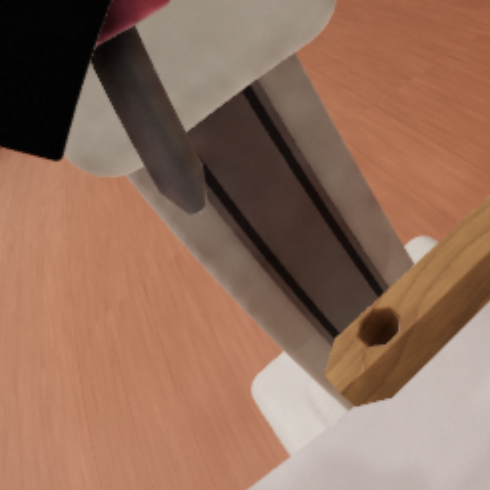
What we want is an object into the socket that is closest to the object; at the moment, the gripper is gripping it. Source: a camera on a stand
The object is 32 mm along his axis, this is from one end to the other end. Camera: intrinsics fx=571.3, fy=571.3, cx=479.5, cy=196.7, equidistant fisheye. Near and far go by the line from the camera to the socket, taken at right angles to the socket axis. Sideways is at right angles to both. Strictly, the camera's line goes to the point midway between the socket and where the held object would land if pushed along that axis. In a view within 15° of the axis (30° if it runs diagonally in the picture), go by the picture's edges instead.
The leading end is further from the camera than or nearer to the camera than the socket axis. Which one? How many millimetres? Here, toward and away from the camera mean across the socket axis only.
Nearer, 4.7 mm

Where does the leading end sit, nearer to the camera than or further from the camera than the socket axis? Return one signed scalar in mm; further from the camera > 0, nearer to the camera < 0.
-4.7

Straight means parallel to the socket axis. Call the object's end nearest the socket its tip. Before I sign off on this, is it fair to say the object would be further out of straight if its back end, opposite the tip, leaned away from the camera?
Yes

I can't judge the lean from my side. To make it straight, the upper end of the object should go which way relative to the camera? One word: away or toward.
toward

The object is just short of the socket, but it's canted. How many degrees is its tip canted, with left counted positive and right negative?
+8°

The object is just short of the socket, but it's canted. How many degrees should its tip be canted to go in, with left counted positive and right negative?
-8°
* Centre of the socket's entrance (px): (379, 326)
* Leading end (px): (198, 209)
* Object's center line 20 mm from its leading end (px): (104, 26)
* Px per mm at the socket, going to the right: 6.8
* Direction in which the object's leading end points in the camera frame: [0.26, 0.81, 0.53]
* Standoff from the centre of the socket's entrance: 35.3 mm
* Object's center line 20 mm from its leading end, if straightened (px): (79, 45)
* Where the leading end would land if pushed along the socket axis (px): (353, 382)
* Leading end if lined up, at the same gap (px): (248, 144)
